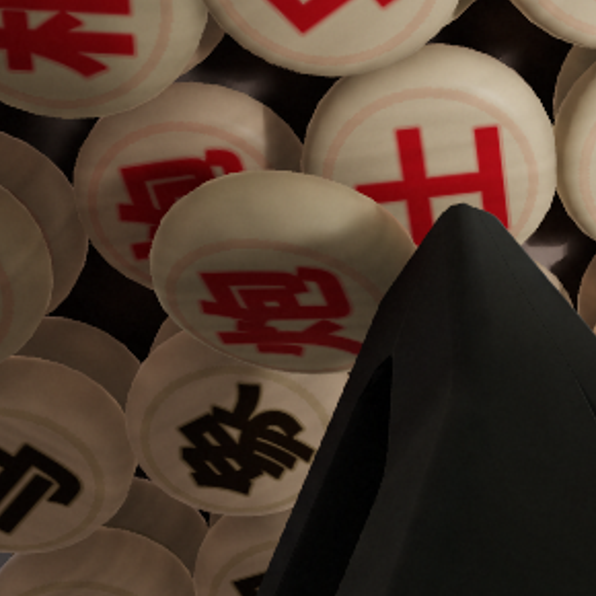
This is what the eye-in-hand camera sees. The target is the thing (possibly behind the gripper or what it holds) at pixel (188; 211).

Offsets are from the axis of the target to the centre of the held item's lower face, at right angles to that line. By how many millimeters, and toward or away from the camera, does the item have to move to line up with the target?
6.9 mm away from the camera.
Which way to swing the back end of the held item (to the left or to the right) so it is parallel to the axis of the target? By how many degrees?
right, 1.4°
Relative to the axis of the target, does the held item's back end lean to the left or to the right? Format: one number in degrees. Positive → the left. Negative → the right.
+1.4
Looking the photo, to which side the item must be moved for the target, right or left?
Left
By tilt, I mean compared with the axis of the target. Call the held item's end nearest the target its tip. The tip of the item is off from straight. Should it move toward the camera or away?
away
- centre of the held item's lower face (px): [299, 244]
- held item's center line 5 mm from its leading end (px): [287, 286]
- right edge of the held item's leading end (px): [418, 278]
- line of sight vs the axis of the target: 34.2°
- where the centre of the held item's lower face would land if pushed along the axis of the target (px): [310, 189]
